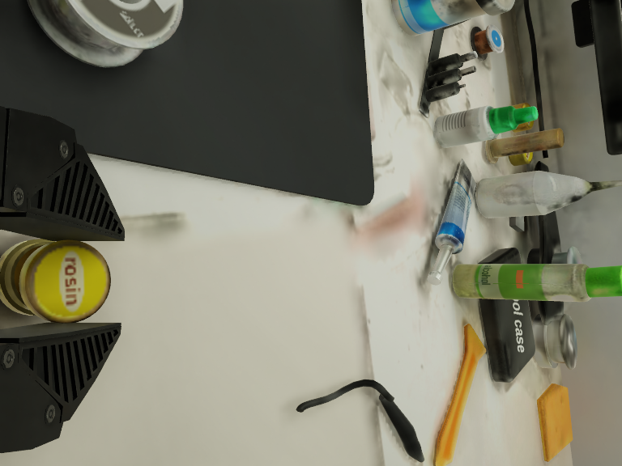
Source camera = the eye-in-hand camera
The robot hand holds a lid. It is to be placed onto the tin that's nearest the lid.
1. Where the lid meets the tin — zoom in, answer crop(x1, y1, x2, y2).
crop(0, 200, 160, 360)
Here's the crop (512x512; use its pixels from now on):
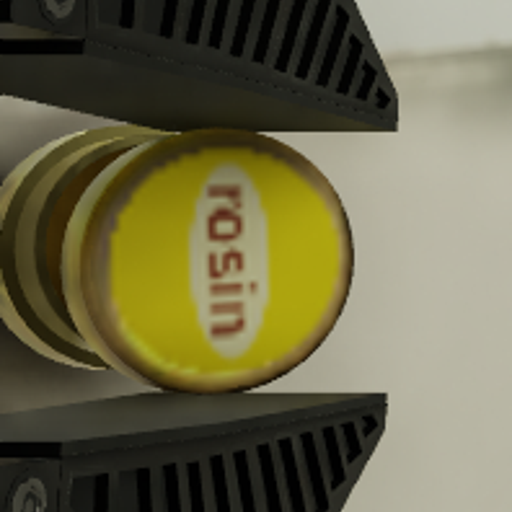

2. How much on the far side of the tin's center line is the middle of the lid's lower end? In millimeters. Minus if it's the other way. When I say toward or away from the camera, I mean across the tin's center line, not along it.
0

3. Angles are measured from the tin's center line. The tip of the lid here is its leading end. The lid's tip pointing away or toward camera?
away

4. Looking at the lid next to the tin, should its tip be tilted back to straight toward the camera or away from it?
Its tip should be tilted back toward the camera.
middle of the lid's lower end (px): (202, 261)
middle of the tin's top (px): (154, 245)
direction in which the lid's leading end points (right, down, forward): [-0.68, 0.07, 0.73]
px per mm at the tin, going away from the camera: 8.6
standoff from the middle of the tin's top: 13 mm
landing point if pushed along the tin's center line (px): (156, 263)
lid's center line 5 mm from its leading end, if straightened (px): (221, 260)
